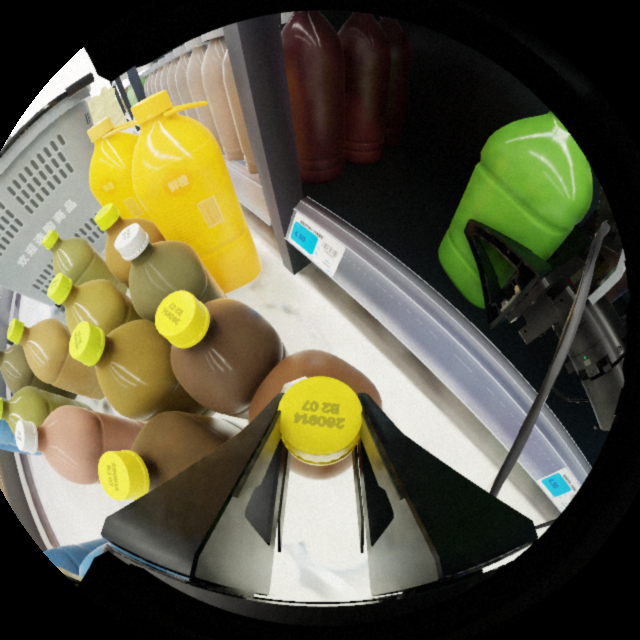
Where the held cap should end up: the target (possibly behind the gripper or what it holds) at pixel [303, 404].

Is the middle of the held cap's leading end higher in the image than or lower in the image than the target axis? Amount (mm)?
Lower, 10.1 mm

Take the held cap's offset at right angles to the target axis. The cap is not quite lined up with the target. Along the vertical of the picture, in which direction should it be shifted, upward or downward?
Upward

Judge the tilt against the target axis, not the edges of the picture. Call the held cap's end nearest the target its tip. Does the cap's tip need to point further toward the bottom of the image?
No

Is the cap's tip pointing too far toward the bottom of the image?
Yes
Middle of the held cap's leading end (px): [320, 427]
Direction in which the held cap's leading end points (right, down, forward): [0.01, 0.66, 0.75]

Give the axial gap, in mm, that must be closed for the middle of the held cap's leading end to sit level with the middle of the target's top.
Hard to tell when looking along the axis: probably 4 to 16 mm. A side view would help.
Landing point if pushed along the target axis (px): [321, 427]
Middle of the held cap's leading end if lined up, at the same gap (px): [301, 402]
